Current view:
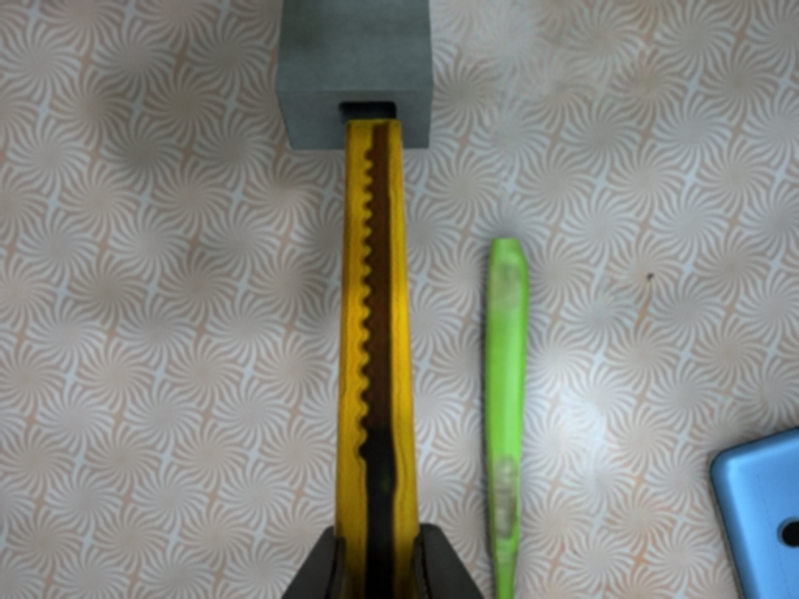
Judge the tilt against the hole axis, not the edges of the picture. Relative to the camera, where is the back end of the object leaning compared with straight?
Toward the camera
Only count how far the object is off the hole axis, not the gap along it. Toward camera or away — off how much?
2 mm away from the camera.
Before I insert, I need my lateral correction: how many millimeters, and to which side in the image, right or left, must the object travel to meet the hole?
2 mm, left
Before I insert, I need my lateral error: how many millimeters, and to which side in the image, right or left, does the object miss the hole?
2 mm, right
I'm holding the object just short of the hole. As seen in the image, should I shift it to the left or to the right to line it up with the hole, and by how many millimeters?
To the left, 2 mm
